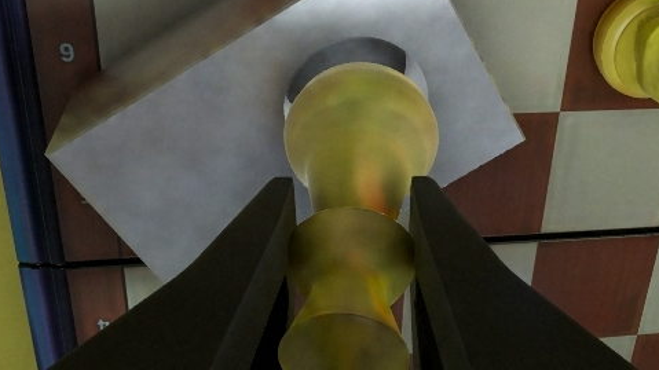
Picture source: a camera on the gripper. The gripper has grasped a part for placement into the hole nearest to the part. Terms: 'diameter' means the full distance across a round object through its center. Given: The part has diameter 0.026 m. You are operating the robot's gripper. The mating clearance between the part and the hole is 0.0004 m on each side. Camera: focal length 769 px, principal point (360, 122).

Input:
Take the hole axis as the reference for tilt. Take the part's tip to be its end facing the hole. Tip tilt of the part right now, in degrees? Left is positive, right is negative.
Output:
-14°
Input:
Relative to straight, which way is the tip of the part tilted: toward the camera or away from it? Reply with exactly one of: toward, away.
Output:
toward
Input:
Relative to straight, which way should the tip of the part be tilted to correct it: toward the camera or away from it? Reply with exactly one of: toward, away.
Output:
away
